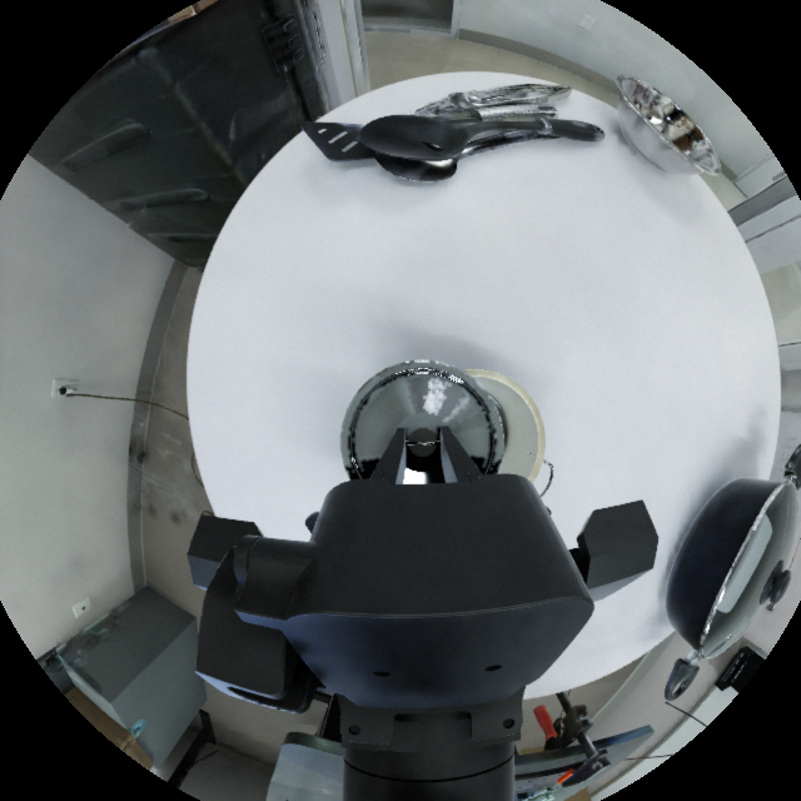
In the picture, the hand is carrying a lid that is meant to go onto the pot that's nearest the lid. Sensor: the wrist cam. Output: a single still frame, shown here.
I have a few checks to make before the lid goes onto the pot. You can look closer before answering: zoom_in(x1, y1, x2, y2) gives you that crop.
zoom_in(220, 260, 600, 640)
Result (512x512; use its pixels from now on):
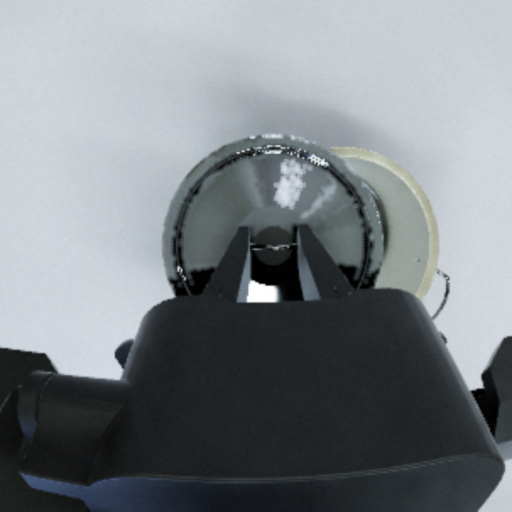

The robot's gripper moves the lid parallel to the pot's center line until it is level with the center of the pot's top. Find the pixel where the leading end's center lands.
(272, 244)

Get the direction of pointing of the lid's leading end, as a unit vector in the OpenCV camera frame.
[0.05, 0.09, 0.99]

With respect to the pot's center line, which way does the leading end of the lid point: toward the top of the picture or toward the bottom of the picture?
down

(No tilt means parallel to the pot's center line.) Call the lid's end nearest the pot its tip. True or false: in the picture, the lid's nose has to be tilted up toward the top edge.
True

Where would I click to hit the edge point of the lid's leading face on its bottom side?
(271, 353)

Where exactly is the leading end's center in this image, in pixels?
(273, 245)

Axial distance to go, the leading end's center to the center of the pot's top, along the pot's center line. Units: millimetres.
Can't tell exactly from this far: about 0 to 17 mm. A closer look would help.

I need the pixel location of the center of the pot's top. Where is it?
(344, 252)

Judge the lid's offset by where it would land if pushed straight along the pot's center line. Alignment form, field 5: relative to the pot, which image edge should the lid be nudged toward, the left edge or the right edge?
Right edge

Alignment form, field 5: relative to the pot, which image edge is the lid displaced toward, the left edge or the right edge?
Left edge

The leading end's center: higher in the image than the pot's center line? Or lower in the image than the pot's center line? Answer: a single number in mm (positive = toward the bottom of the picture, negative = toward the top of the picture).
-4.3

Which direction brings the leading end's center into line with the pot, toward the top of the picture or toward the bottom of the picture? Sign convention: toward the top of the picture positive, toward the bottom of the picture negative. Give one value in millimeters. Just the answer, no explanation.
-4.3
